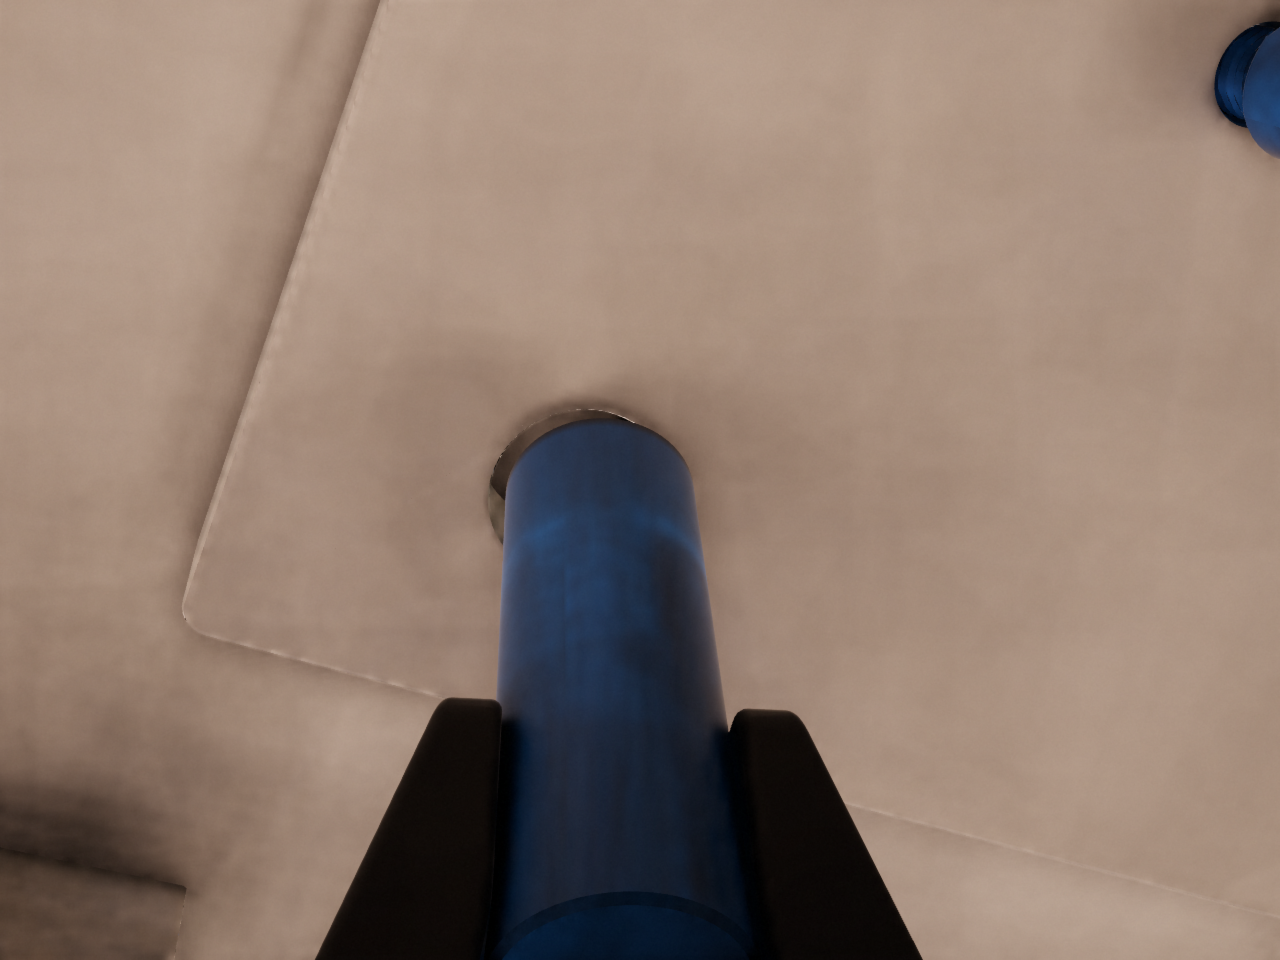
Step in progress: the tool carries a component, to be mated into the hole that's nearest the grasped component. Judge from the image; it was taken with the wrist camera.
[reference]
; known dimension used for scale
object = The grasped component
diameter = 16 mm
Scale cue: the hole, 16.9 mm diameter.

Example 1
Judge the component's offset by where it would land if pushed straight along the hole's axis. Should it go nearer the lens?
No
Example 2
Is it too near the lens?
Yes
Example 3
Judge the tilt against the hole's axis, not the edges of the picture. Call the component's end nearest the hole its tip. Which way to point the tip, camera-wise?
Away from the camera.
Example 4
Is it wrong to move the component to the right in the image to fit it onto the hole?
Yes
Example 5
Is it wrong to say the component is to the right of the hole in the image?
No
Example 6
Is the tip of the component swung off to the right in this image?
Yes.
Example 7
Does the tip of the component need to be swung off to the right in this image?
No.
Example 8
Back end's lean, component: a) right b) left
b
